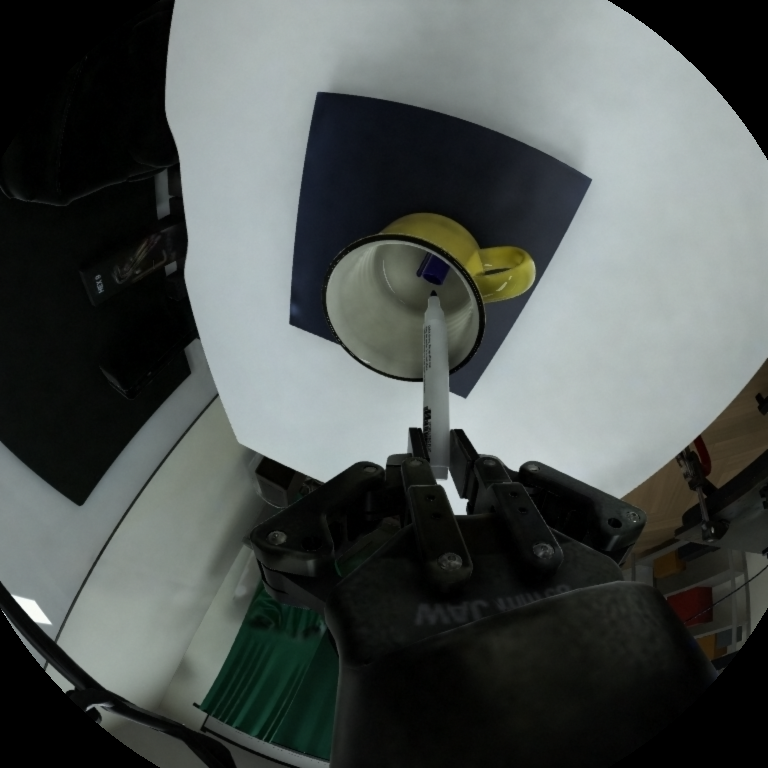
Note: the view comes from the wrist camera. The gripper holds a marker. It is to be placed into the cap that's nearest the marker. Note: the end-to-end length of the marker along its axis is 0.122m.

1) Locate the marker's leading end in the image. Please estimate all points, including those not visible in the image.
(433, 290)
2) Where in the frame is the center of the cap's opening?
(432, 279)
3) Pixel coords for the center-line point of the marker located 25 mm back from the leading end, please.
(434, 321)
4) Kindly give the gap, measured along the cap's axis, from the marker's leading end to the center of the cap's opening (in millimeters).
6 mm
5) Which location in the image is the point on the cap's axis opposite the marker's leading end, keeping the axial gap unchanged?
(428, 286)
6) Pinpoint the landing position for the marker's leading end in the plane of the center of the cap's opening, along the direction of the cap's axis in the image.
(436, 283)
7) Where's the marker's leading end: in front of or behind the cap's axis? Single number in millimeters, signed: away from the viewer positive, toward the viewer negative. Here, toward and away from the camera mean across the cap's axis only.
3
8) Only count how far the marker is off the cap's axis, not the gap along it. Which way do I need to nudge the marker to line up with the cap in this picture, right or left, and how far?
Left, 4 mm
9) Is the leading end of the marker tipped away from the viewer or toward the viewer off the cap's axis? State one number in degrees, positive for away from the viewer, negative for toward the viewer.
22
